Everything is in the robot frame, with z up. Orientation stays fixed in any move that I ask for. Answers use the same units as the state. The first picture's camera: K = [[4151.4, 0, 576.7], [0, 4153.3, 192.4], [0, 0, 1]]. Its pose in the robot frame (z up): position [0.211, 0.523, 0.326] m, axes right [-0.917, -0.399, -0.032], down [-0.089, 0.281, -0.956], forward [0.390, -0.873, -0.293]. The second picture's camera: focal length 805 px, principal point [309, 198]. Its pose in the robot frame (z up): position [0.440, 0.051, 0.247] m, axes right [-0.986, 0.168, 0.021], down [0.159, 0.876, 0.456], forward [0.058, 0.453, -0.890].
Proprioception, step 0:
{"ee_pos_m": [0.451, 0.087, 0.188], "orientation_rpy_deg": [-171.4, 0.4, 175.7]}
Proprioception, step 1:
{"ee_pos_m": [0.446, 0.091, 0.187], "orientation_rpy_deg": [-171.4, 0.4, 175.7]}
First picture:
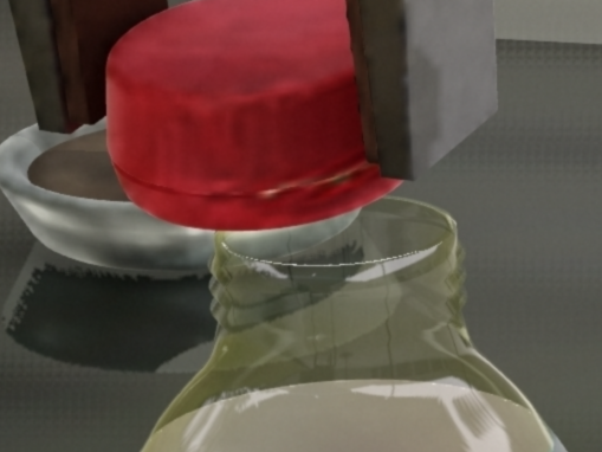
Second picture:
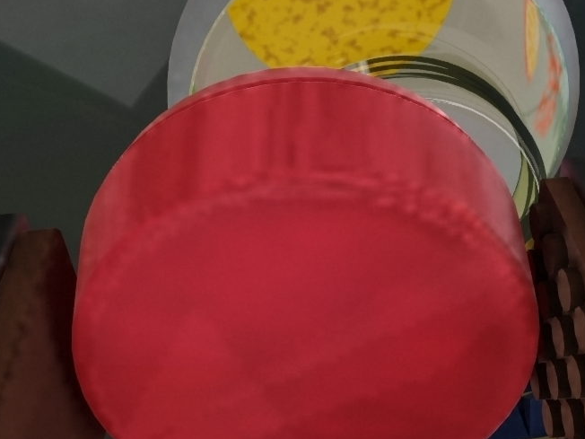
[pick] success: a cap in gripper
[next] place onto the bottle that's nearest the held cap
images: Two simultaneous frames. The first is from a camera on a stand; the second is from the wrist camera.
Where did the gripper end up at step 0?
[0.451, 0.087, 0.188]
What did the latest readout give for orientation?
[-171.4, 0.4, 175.7]
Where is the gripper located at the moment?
[0.446, 0.091, 0.187]
